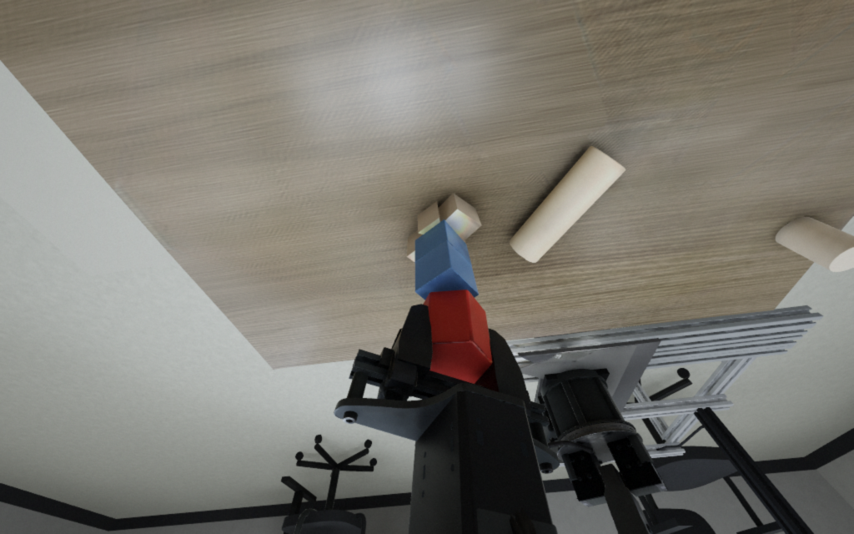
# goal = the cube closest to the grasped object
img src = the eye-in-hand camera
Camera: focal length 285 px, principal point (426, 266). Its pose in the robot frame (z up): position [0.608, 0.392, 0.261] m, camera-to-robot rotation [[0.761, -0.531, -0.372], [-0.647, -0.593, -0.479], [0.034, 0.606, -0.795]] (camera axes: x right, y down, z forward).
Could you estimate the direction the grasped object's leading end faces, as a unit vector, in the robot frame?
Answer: [0.04, -0.10, -0.99]

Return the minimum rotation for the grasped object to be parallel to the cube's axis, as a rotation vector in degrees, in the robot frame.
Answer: [6, 2, 0]

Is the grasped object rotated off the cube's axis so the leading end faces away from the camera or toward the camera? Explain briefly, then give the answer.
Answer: Leading end at (451, 313)
30 mm back along its center line: (451, 351)
If it were straight, that would be at (456, 352)
The difference has a component of 2.0 px toward the camera
At about 1.08 px/mm, that's 2.0 / 1.08 = 1.9 mm
Its rear end leans asin(1.9 / 30) = 4° that way, so its leading end points away from the camera
Answer: away

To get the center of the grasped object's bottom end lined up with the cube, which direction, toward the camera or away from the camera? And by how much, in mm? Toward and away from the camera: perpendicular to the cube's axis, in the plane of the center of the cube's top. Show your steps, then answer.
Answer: Leading end at (451, 313), cube at (447, 293)
Gap along the axis ≈ 5.6 mm
Pushed straight on, it lands at (450, 307)
Its miss has a component of 14.1 px away from the camera
Scale that way ≈ 1.1 px/mm
Offset = 14.1 / 1.1 = 12.8 mm
Answer: toward, 12.8 mm

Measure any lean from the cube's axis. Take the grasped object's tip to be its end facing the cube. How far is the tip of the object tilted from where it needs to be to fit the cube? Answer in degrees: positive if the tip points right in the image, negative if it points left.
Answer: +5°

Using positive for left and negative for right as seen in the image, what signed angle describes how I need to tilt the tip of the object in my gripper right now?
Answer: 5°

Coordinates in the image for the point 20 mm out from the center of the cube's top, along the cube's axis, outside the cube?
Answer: (450, 317)

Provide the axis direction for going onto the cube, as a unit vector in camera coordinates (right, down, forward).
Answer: [-0.03, -0.61, 0.79]

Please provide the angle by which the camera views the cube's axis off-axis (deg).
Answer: 43°

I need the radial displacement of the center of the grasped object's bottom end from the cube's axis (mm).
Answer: 12.8 mm
